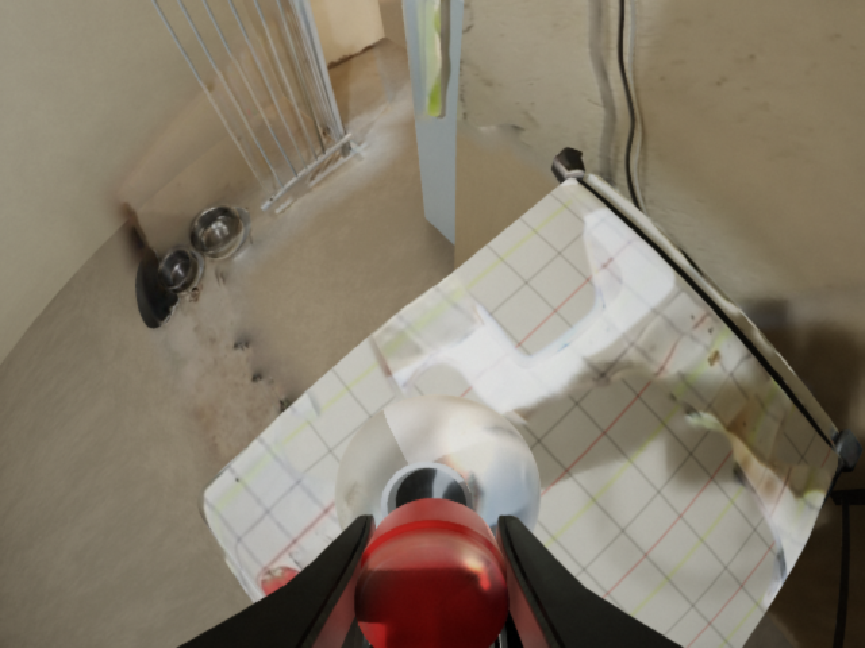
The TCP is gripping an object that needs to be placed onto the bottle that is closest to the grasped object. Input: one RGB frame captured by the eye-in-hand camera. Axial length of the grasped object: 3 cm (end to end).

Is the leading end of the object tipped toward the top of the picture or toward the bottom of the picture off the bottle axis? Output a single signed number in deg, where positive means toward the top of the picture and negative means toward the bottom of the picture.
+7
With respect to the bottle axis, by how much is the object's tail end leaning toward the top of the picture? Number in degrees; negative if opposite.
-7
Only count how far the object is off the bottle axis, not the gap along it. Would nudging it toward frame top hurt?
No
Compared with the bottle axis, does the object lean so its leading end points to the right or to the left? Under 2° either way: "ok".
left
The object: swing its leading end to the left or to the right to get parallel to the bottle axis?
right
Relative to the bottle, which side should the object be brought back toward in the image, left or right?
Left
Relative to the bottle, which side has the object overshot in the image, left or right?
Right
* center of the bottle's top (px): (426, 506)
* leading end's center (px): (433, 556)
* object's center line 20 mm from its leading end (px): (432, 589)
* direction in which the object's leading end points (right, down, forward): [0.01, 0.20, 0.98]
